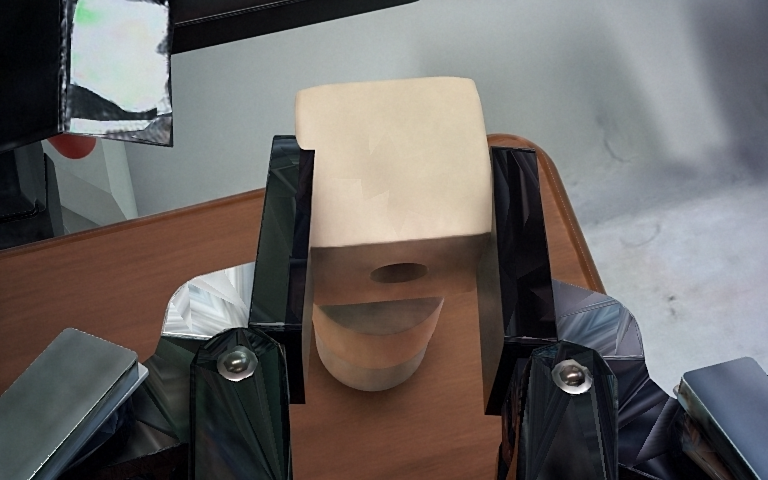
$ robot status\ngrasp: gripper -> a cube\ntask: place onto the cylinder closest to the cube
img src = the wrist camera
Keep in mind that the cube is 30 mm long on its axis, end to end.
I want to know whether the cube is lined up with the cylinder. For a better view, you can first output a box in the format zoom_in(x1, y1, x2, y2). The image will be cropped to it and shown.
zoom_in(210, 80, 530, 400)
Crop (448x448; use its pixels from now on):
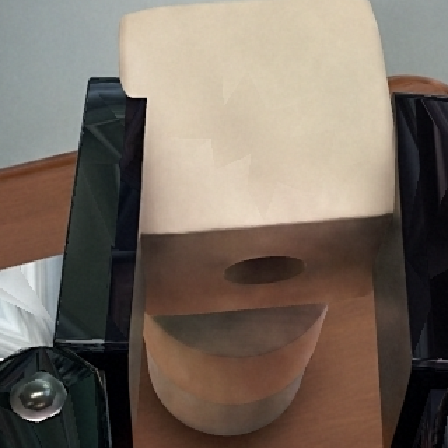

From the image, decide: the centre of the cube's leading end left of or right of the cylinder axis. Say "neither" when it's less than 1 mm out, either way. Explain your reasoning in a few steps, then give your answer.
Leading end at [249, 209], cylinder at [234, 255]
Gap along the axis ≈ 10.7 mm
Pushed straight on, it lands at [246, 239]
Its miss has a component of 10.5 px right
Scale that way ≈ 7.15 px/mm
Offset = 10.5 / 7.15 = 1.5 mm
So: right

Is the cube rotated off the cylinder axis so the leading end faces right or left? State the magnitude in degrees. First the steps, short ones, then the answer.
Leading end at [249, 209]
20 mm back along its center line: [254, 145]
If it were straight, that would be at [254, 143]
The difference has a component of 0.7 px right
At about 8.53 px/mm, that's 0.7 / 8.53 = 0.1 mm
Its tail end leans asin(0.1 / 20) = 0° that way
So: 0°

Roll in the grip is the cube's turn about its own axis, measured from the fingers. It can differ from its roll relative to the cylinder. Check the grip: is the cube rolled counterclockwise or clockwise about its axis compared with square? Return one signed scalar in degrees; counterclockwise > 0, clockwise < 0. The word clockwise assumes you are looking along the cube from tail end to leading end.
+8

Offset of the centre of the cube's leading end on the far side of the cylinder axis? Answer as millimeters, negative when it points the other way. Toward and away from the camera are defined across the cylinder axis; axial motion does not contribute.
+2.7

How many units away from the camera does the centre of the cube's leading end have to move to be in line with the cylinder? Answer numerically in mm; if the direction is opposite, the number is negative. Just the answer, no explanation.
-2.7
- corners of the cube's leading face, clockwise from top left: [129, 123], [347, 107], [374, 300], [143, 319]
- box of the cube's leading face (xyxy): [129, 107, 374, 319]
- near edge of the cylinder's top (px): [227, 357]
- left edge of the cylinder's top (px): [130, 248]
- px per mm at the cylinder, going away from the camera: 6.7
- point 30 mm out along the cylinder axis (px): [240, 165]
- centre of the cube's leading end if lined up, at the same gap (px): [236, 227]
